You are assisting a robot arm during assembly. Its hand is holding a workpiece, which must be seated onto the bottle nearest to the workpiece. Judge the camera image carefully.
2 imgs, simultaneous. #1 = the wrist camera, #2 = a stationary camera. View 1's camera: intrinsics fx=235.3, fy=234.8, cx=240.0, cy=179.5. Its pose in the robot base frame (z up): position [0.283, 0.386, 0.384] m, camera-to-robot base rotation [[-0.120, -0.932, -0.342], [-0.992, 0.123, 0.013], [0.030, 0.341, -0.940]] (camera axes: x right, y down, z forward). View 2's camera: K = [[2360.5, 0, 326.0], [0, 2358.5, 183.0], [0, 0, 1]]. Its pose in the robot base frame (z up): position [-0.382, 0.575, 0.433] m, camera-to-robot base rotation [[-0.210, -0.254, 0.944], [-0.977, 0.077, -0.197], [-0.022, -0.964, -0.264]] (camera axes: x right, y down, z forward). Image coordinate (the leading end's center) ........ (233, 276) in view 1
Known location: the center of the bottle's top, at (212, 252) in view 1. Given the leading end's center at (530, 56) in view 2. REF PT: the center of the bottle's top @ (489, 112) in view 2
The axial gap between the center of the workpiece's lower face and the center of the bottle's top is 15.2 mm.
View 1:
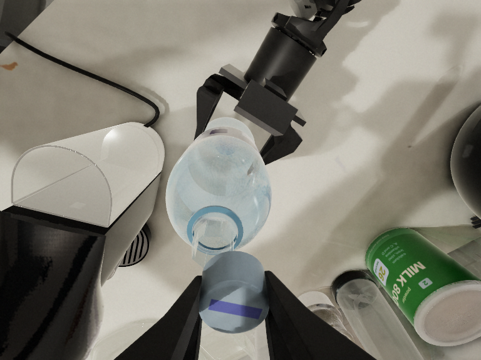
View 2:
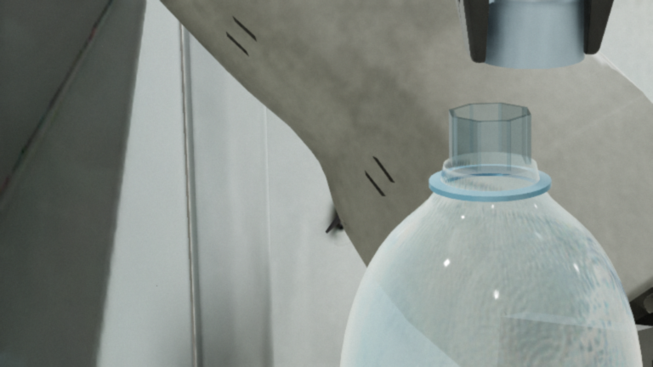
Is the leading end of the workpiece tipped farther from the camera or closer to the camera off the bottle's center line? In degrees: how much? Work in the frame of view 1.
1° closer

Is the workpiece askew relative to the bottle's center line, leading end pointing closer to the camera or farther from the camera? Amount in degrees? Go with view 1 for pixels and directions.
1° closer

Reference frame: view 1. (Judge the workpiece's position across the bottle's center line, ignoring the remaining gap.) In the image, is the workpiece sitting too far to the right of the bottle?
Yes

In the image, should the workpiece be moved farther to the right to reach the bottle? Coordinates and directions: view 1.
No

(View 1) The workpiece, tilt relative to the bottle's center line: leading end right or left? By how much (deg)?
0°

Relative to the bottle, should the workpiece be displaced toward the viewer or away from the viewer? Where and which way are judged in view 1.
Toward the viewer

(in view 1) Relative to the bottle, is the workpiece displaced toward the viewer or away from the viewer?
Away from the viewer
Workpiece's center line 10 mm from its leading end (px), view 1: (233, 294)
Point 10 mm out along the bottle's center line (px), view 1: (210, 265)
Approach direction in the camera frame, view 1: [-0.03, -0.34, 0.94]
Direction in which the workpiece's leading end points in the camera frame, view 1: [-0.04, -0.35, 0.93]
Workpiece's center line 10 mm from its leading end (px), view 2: (530, 19)
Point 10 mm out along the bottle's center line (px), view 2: (489, 75)
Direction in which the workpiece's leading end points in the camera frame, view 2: [0.01, 0.96, 0.28]
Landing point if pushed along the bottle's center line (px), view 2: (530, 112)
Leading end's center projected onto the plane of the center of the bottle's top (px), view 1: (233, 255)

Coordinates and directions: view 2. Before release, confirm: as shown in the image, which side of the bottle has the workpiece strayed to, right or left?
Right

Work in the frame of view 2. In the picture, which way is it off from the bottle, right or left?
right
